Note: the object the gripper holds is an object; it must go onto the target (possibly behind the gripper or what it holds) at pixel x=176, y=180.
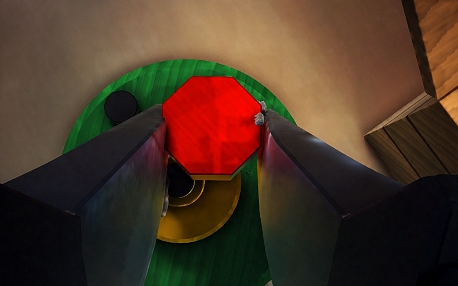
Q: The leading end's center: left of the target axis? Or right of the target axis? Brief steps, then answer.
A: Leading end at (212, 136), target at (176, 180)
Gap along the axis ≈ 0.6 mm
Pushed straight on, it lands at (212, 136)
Its miss has a component of 35.9 px right
Scale that way ≈ 4.42 px/mm
Offset = 35.9 / 4.42 = 8.1 mm
Answer: right

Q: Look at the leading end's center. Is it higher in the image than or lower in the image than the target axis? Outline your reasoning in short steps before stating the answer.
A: Leading end at (212, 136), target at (176, 180)
Gap along the axis ≈ 0.6 mm
Pushed straight on, it lands at (212, 136)
Its miss has a component of 43.6 px up in the image
Scale that way ≈ 4.41 px/mm
Offset = 43.6 / 4.41 = 9.9 mm
Answer: higher

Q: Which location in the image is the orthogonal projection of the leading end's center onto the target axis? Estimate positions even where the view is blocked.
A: (175, 180)

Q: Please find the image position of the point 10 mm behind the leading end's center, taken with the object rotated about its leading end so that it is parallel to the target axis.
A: (211, 130)

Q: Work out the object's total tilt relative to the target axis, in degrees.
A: 2
